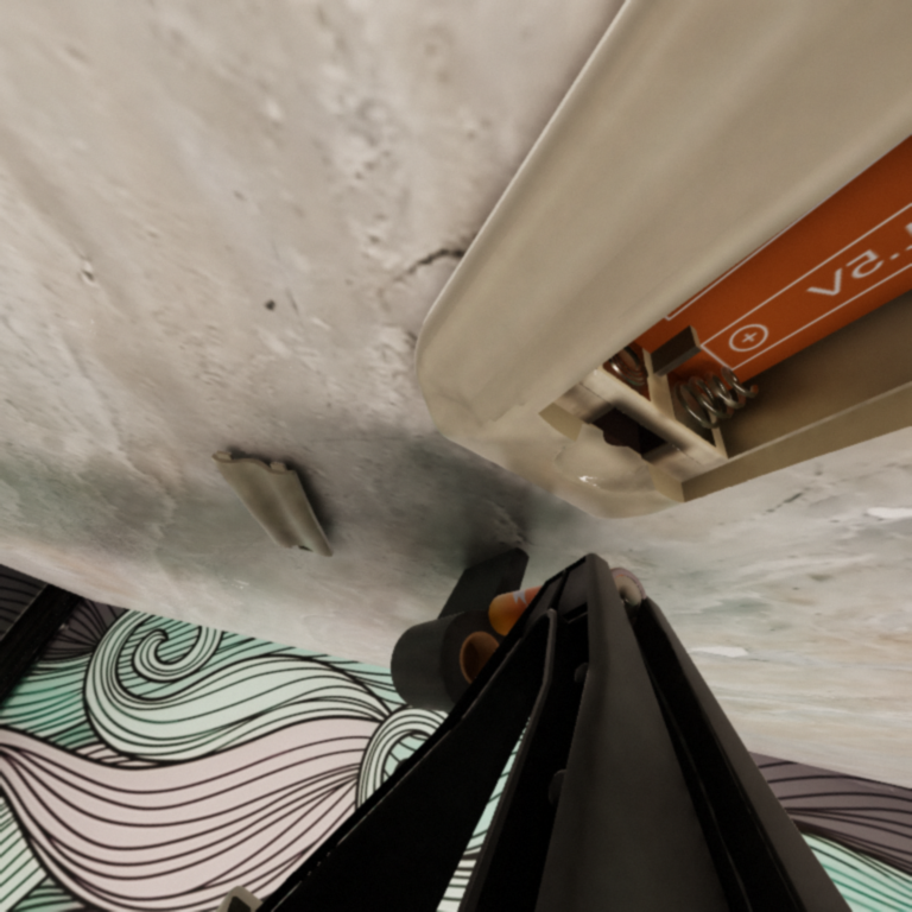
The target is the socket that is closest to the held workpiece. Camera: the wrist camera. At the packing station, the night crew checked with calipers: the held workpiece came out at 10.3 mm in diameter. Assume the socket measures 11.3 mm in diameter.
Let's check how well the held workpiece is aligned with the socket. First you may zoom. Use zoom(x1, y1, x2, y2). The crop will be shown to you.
zoom(400, 500, 590, 690)
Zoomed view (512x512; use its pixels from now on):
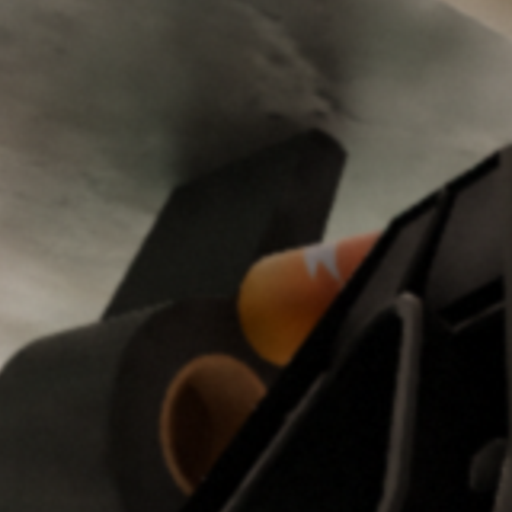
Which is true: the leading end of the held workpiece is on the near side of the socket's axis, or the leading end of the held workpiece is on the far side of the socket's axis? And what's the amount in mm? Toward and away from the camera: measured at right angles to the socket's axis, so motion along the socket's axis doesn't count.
far side, 8.5 mm
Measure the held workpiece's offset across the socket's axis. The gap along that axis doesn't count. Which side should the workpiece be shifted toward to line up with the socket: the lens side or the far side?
the lens side
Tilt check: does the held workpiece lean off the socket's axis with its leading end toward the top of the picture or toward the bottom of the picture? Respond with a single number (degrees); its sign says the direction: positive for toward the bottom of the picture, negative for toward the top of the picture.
-2
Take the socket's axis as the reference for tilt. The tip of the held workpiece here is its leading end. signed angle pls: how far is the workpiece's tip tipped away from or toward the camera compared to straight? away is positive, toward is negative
+6°
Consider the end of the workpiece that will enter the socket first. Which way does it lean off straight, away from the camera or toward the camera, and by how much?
Away from the camera, 6°
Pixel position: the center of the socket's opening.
[220, 429]
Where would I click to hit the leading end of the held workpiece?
[280, 309]
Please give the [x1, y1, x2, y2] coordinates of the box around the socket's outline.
[168, 363, 270, 500]
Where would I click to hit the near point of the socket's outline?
[168, 439]
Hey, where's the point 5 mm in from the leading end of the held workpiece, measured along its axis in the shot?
[306, 305]
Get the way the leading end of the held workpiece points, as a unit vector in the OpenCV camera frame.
[-0.41, 0.41, 0.82]
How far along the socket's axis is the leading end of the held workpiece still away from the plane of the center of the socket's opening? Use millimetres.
1.0 mm
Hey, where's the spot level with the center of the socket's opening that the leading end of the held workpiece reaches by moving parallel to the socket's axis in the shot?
[274, 311]
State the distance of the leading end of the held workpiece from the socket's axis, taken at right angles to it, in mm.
12.7 mm
